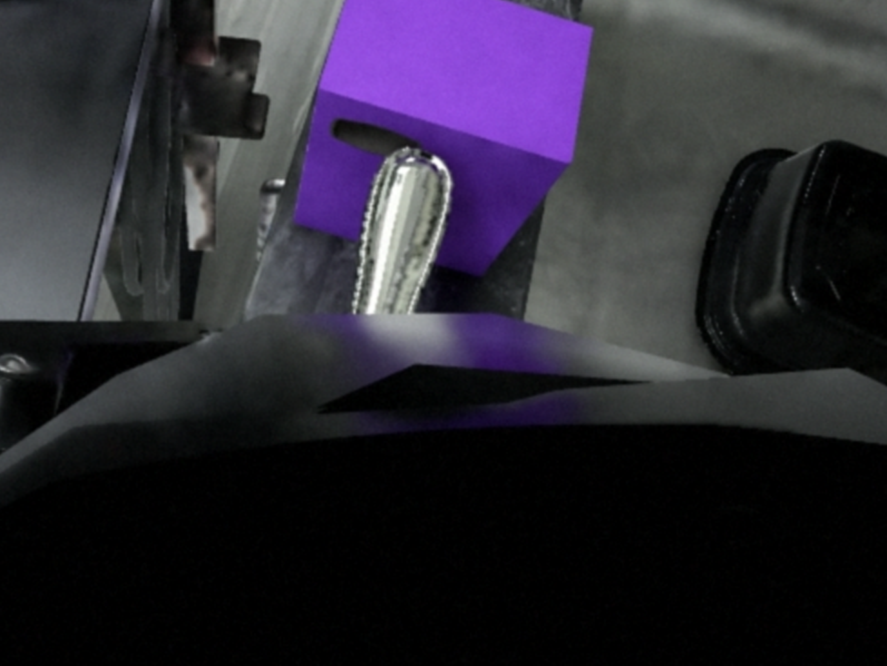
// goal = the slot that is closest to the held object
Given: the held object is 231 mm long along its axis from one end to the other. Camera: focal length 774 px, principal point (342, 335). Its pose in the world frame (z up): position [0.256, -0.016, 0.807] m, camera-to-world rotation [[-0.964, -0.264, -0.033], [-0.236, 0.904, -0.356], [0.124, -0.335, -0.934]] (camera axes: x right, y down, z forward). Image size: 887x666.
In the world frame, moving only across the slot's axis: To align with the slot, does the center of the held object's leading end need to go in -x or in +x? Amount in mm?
12 mm +x
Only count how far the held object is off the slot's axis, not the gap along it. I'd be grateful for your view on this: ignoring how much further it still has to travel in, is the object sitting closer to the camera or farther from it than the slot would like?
closer
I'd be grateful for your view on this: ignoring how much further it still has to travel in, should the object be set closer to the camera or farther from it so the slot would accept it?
farther
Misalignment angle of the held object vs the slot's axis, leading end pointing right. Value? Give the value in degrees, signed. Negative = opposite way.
0
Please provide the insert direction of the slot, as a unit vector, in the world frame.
[0.00, -1.00, 0.00]
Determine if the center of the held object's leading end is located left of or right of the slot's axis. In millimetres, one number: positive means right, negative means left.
12
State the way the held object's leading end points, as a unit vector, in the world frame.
[0.00, -0.99, 0.13]
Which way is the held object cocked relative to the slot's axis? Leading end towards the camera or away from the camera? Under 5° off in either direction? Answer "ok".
towards
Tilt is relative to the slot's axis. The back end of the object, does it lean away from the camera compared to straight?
Yes
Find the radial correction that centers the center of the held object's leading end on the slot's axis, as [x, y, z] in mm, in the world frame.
[11.8, 0.0, -2.5]
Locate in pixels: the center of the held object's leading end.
(421, 152)
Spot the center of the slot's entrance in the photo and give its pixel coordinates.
(375, 140)
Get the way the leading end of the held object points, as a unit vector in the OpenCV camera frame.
[0.25, -0.94, 0.23]
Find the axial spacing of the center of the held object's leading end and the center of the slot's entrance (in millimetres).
2
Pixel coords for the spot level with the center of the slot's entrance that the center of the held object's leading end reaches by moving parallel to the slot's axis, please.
(422, 147)
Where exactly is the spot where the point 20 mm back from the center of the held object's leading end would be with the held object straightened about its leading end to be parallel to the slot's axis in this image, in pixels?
(404, 221)
